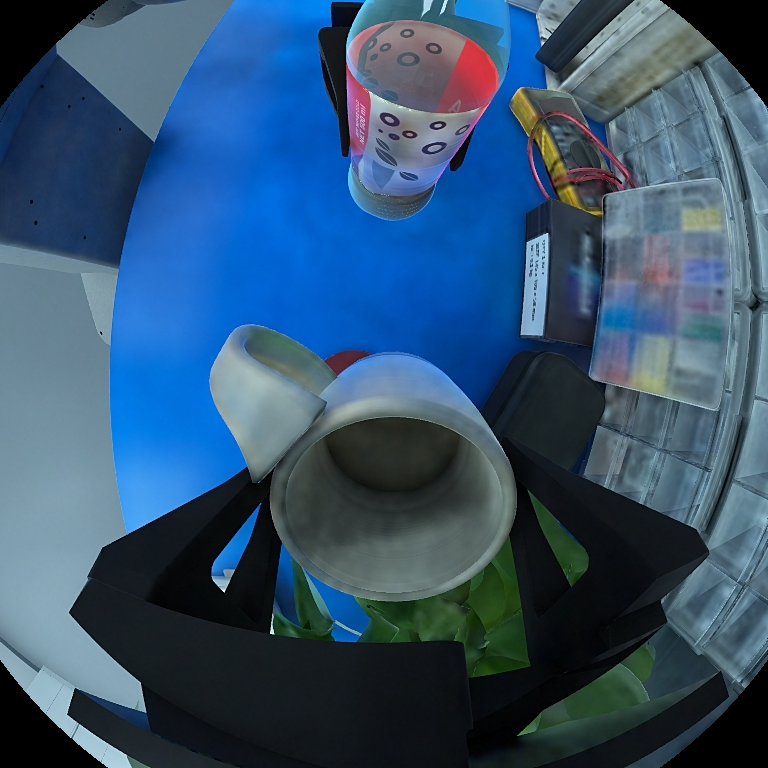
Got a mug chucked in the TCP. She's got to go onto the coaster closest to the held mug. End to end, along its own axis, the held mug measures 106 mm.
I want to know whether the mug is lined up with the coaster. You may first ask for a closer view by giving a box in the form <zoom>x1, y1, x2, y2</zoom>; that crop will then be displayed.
<zoom>220, 300, 510, 590</zoom>
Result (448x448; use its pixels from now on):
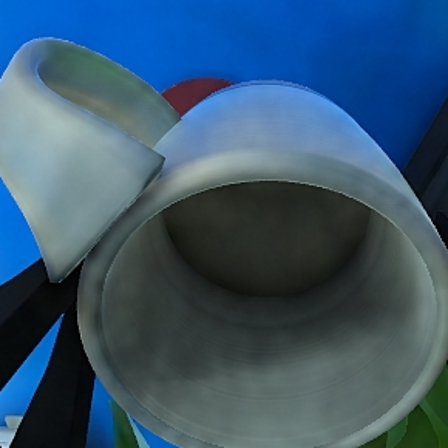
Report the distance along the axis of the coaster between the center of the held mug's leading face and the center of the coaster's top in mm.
Hard to tell when looking along the axis: roughly 94 to 125 mm. A side view would settle it.
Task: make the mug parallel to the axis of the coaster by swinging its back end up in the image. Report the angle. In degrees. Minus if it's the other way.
1
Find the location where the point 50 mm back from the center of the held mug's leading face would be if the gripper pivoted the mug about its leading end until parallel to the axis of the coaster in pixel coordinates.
(288, 235)
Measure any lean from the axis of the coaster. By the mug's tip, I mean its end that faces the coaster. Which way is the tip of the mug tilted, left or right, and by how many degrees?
Right, 6 degrees
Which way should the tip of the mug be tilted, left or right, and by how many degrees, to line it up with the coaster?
Left, 6 degrees
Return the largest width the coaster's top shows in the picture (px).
144 px
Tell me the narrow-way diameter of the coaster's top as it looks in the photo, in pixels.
140 px
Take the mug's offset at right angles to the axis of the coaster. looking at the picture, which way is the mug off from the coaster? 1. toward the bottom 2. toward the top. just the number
2
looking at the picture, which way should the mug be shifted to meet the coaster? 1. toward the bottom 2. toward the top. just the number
1
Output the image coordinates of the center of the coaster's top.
(206, 150)
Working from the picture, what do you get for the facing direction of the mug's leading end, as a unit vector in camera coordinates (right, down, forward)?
[0.00, -0.18, 0.98]
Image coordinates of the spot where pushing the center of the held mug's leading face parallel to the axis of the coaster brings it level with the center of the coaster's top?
(241, 133)
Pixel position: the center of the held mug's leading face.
(266, 187)
